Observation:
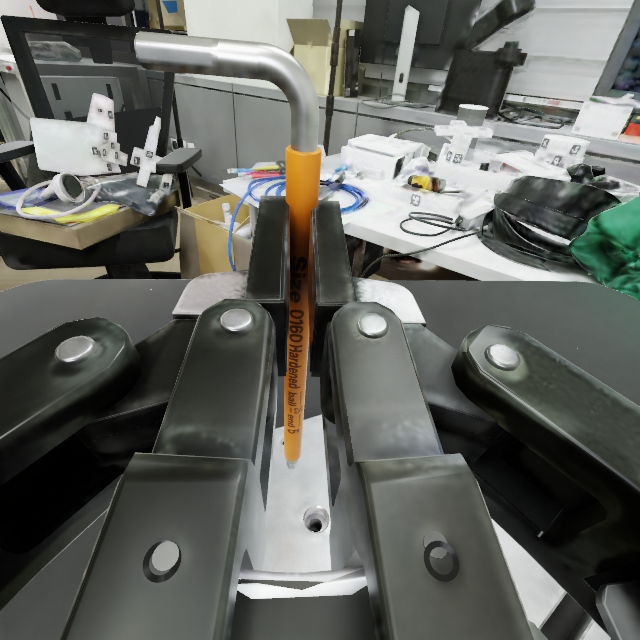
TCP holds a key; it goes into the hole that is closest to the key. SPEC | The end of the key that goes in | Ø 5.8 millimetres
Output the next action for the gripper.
Tilt the key's top 5° away from the viewer, pivoting on its bottom. Shift the key 13.8 mm to the right and 11.1 mm toward the viewer. Then push it straight in.
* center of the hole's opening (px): (316, 519)
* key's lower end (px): (292, 465)
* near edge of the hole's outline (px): (315, 531)
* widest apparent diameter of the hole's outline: 25 px
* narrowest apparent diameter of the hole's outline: 24 px
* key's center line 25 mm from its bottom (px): (293, 437)
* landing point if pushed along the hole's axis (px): (290, 494)
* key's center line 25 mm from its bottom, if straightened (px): (293, 432)
